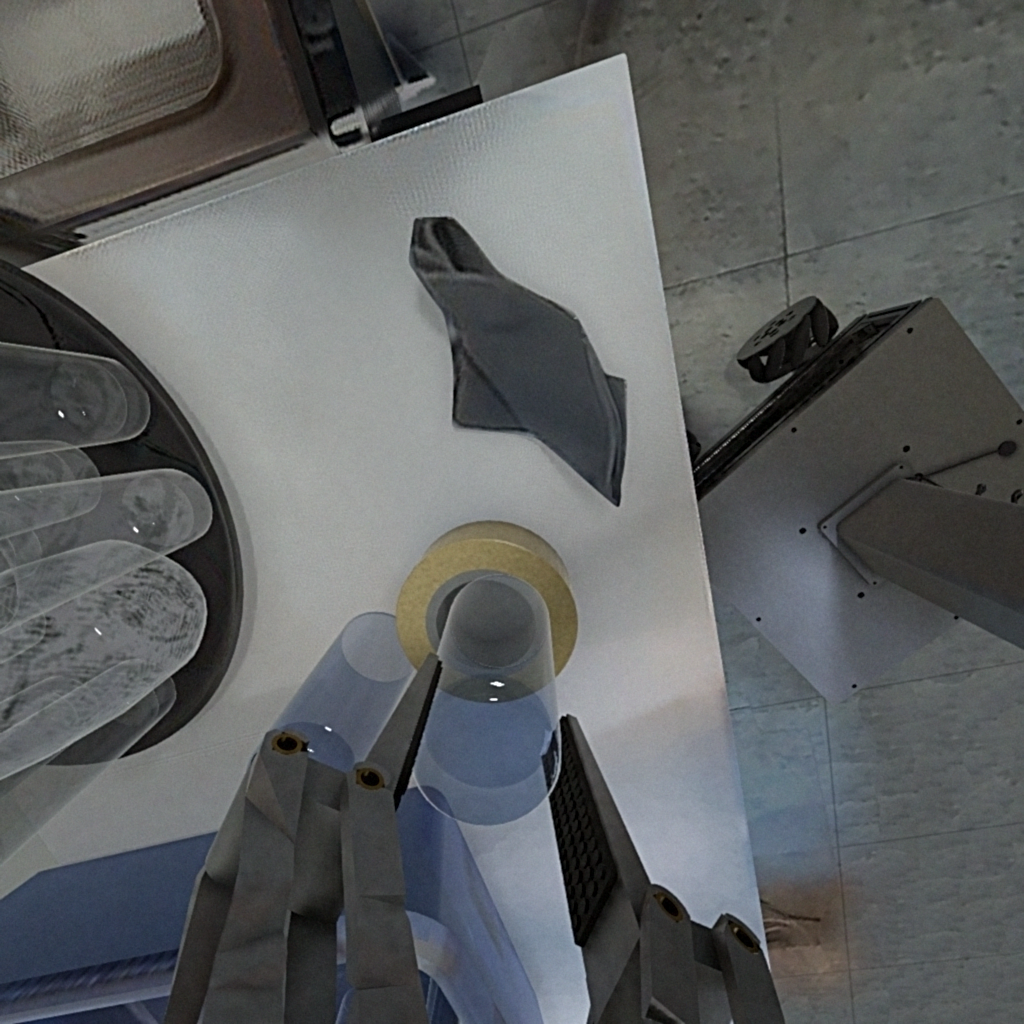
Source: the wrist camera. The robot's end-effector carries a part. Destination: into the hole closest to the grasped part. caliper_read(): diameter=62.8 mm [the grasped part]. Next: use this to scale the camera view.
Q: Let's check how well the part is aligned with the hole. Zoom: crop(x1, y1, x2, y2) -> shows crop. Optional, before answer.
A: crop(230, 430, 680, 880)
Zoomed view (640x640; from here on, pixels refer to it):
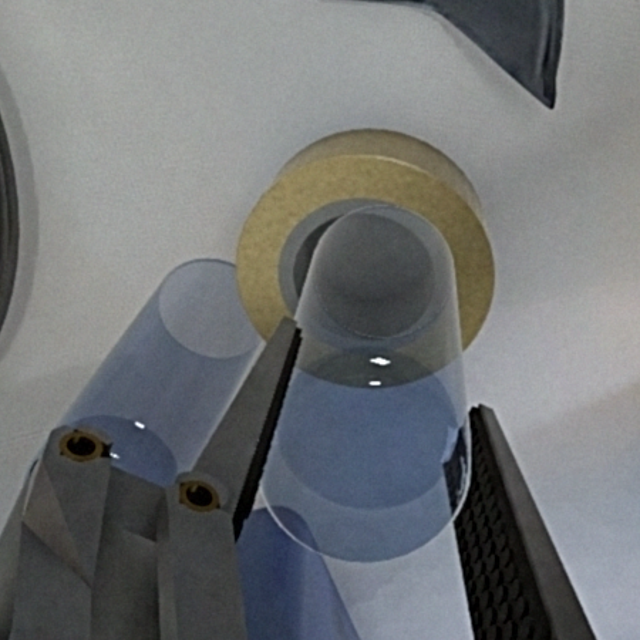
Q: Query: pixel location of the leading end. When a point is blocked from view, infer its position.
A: [382, 272]
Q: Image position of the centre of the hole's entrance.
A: [363, 278]
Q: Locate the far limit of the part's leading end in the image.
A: [370, 338]
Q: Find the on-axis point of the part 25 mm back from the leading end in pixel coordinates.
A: [380, 298]
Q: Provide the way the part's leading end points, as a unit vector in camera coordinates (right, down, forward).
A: [0.01, -0.15, 0.99]
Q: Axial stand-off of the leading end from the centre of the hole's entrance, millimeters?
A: 4 mm
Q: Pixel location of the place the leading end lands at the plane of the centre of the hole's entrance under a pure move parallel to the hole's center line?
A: [383, 268]
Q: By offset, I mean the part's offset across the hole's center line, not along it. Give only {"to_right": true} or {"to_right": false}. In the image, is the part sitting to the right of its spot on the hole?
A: {"to_right": true}
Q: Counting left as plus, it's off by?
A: -8 mm
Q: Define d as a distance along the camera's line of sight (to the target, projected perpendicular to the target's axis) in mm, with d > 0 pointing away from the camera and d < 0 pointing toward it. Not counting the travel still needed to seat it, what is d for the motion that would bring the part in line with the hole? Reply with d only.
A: 7
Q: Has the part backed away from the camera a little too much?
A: No
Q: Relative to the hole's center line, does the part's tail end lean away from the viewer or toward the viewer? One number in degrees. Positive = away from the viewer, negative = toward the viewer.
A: -7
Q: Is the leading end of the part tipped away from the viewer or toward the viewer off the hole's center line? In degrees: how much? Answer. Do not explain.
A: 7 degrees away
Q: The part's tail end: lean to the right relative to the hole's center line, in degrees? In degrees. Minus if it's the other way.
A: 1
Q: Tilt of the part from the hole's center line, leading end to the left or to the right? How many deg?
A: 1 degree left
